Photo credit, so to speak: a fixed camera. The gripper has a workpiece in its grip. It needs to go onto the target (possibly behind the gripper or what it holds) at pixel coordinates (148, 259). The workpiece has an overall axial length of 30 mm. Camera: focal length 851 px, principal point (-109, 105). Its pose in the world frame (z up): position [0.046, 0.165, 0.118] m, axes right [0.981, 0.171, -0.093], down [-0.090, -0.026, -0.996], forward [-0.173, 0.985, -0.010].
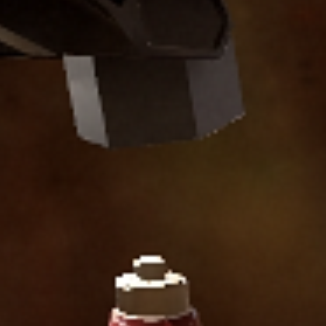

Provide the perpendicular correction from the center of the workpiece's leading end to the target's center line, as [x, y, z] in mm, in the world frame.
[-3.0, 1.8, 0.0]

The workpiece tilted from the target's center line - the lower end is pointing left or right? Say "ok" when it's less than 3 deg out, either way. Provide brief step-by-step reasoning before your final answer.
Lower end at (158, 127)
10 mm back along its center line: (147, 64)
If it were straight, that would be at (152, 63)
The difference has a component of 5.3 px left
At about 6.78 px/mm, that's 5.3 / 6.78 = 0.8 mm
Its tail end leans asin(0.8 / 10) = 5° that way, so its lower end points right
Answer: right

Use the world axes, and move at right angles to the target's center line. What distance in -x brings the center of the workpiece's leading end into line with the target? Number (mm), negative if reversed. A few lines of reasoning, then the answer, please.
Move right ≈ -3.2 mm, along [0.99, -0.12, 0.00]
Move away from the camera ≈ 1.4 mm, along [0.12, 0.99, 0.00]
x: -3.2 × 0.99 + 1.4 × 0.12 = -3.0 mm
Answer: 3.0

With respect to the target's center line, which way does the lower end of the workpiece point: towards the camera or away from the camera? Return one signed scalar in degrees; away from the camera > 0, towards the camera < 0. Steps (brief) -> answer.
If it were straight, the workpiece would be seen about 86° from end-on
It's seen about 77° from end-on
Its tail end leans 86 - 77 = 9° towards the camera, so its lower end points away from the camera
Answer: 9

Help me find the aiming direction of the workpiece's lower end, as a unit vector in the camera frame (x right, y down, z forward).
[0.21, 0.96, 0.15]

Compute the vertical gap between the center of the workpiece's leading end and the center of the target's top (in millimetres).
20.9 mm

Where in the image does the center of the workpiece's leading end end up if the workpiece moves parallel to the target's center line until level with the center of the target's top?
(170, 261)

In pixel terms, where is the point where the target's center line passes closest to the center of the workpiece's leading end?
(137, 128)
